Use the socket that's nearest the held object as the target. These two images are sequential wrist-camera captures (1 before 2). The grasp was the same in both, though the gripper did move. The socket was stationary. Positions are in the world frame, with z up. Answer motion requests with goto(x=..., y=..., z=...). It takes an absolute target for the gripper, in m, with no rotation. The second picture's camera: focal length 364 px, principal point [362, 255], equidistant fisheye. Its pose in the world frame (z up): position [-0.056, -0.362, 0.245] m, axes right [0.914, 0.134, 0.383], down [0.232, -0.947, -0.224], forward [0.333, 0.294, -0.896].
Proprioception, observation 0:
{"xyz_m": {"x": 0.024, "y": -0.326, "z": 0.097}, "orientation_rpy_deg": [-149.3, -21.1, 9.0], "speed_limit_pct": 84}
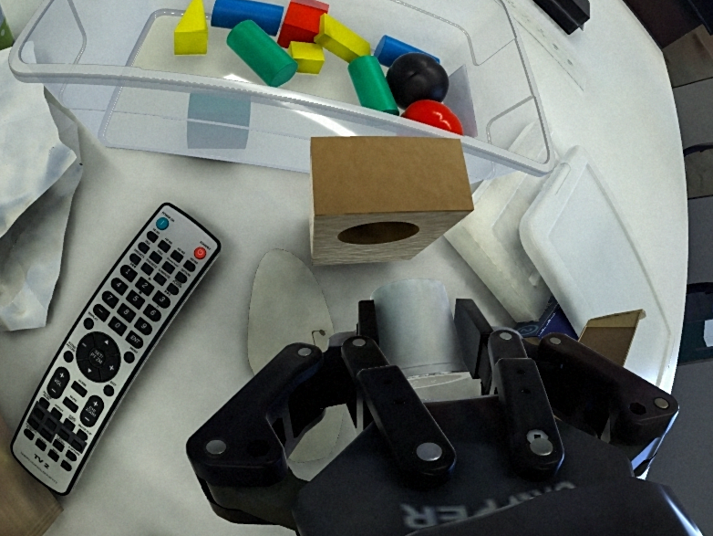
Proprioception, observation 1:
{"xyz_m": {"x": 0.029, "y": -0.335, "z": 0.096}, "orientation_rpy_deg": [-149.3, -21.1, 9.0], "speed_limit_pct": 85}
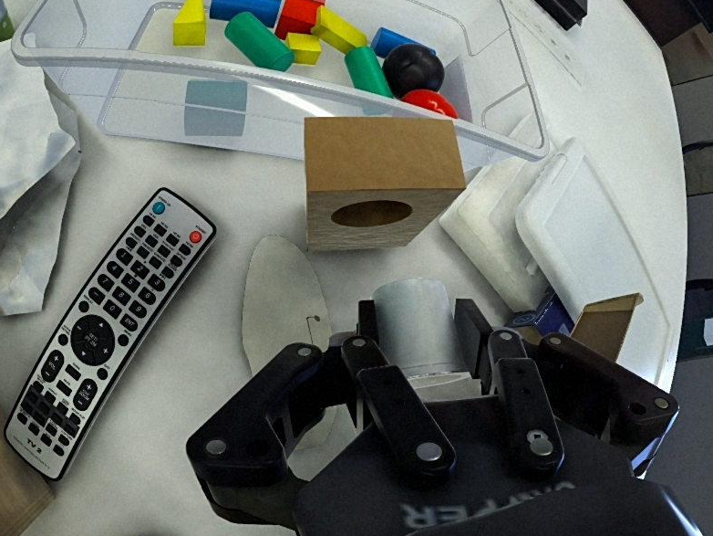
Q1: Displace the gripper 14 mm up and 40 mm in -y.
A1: goto(x=0.029, y=-0.375, z=0.110)
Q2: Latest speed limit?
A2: 85%
